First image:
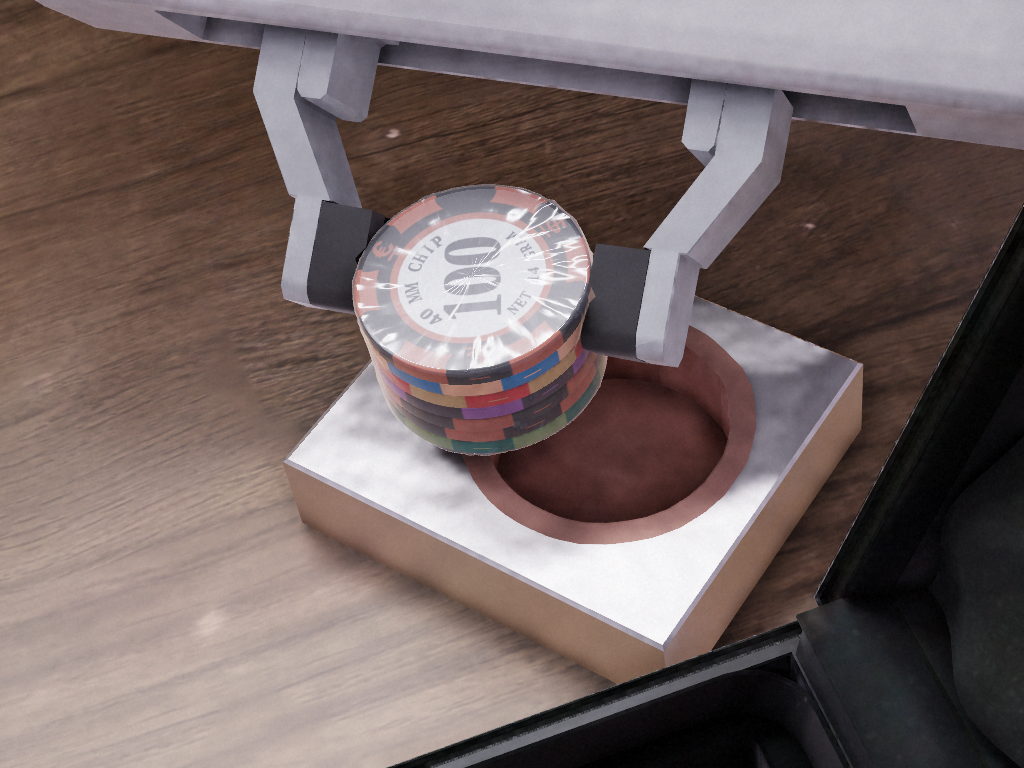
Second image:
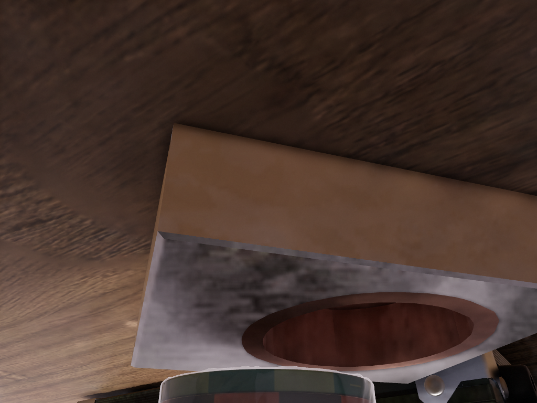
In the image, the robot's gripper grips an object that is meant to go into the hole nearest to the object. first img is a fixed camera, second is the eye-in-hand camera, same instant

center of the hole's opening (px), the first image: (607, 421)
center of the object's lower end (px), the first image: (493, 361)
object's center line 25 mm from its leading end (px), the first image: (471, 274)
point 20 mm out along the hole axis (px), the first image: (598, 349)
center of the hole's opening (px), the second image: (364, 340)
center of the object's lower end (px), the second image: (267, 382)
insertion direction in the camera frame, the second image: [-0.01, -0.82, 0.57]
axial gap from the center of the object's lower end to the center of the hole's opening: 9 mm
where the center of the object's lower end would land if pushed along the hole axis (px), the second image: (266, 338)
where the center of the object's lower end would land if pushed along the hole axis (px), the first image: (499, 392)

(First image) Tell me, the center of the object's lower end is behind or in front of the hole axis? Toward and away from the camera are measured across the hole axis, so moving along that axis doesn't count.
behind

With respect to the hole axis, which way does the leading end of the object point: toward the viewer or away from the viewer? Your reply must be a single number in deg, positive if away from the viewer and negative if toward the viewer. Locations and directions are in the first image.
3.4

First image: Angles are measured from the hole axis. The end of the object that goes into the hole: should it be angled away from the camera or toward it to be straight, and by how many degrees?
Toward the camera, 3.4°

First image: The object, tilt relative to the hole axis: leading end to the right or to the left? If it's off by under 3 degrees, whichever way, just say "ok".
ok

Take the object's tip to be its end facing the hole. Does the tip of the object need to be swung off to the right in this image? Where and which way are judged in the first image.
No.

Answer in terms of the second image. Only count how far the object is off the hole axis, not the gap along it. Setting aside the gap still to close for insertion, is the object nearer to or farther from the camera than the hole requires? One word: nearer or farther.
nearer

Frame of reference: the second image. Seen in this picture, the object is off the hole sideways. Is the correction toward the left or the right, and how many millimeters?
Toward the right, 21 mm

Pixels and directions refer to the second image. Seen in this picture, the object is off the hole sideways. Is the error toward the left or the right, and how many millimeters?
Toward the left, 21 mm
